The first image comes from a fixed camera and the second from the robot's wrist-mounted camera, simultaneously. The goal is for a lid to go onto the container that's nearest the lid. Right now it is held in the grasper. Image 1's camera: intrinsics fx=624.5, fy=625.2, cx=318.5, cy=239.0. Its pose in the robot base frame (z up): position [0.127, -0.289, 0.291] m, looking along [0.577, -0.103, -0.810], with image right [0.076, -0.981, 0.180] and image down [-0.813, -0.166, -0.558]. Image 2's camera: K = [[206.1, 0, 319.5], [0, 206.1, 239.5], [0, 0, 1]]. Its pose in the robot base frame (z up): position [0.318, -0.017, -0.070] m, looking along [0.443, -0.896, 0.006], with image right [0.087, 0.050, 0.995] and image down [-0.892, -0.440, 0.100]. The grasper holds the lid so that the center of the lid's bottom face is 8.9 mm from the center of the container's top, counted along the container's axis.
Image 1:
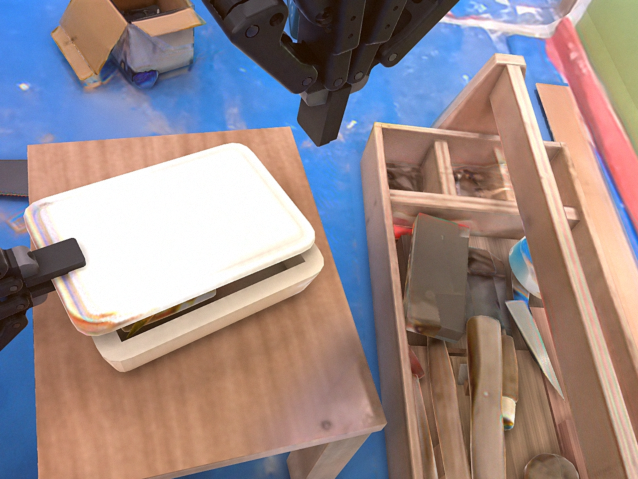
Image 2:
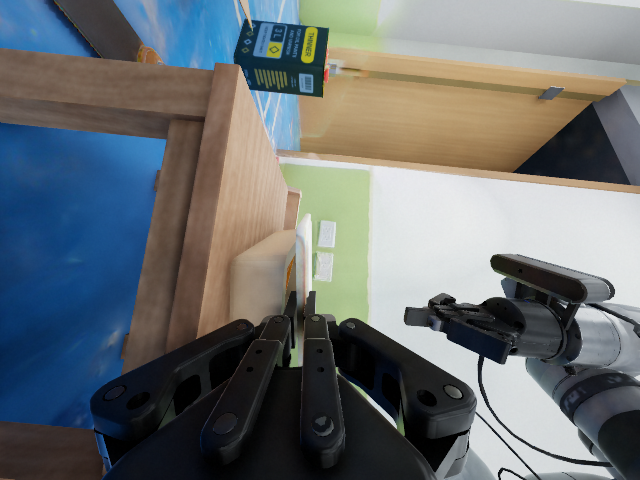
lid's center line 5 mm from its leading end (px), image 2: [308, 273]
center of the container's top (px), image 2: [295, 285]
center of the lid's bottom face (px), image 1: [174, 228]
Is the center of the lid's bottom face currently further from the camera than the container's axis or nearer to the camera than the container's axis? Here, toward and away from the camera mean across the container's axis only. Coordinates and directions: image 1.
further
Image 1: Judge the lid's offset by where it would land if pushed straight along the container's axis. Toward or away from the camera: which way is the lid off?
Away from the camera
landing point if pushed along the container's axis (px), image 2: [295, 272]
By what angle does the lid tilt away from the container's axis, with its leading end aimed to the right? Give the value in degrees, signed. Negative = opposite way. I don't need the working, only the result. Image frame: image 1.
0
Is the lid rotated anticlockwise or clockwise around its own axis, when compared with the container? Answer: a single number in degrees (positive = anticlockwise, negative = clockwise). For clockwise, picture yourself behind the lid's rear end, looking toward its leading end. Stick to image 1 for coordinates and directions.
1
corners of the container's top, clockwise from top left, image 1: [42, 232], [257, 159], [332, 267], [106, 369]
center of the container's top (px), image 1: [191, 250]
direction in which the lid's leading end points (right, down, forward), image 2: [-1.00, 0.00, -0.03]
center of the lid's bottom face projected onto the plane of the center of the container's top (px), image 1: [174, 235]
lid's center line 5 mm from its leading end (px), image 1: [174, 223]
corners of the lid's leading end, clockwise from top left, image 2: [306, 212], [307, 290], [298, 396], [295, 230]
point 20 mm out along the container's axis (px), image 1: [192, 234]
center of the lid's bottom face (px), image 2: [303, 273]
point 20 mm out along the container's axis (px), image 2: [312, 287]
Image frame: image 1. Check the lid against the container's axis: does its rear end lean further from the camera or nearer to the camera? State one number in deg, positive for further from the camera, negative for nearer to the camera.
6
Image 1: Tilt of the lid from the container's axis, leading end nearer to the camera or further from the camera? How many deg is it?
nearer, 6°
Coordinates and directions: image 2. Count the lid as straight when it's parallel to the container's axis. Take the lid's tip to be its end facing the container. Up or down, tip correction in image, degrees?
Up 6°
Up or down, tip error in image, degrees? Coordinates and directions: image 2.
Down 6°
